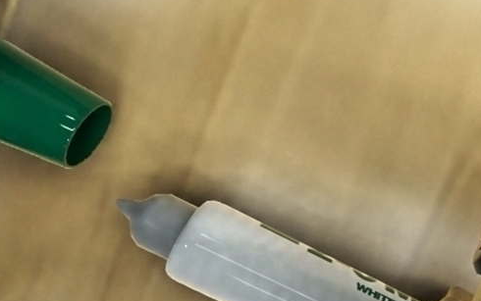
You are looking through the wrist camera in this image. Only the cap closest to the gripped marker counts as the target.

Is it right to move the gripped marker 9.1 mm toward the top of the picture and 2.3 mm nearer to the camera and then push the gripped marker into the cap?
Yes. It's already straight, so go ahead.
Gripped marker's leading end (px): (117, 201)
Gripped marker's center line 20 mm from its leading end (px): (209, 246)
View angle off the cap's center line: 71°
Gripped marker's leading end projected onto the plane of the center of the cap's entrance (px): (66, 177)
